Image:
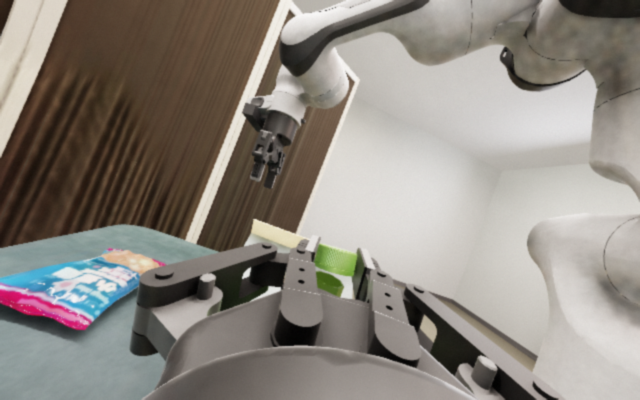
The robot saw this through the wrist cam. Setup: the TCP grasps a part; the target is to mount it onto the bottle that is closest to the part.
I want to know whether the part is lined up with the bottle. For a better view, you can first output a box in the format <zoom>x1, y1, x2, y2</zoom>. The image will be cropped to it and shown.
<zoom>280, 220, 380, 320</zoom>
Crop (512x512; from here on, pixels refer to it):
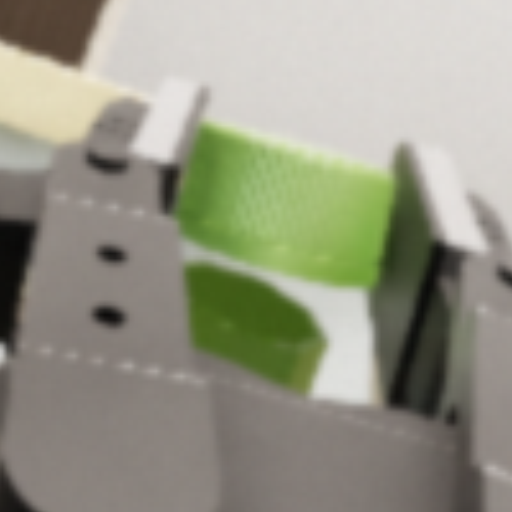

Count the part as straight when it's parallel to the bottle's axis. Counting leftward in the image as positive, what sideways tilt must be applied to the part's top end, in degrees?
-8°

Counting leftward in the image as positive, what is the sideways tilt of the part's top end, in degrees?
8°

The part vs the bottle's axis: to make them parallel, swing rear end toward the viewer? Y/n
yes

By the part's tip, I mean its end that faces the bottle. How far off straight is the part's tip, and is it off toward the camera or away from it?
8°, toward the camera
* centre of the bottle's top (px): (247, 302)
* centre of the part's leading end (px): (271, 254)
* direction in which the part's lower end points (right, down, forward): [-0.26, 0.95, -0.17]
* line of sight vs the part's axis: 82 deg
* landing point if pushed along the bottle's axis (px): (253, 300)
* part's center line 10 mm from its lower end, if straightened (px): (297, 189)
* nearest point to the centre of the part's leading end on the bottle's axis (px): (265, 255)
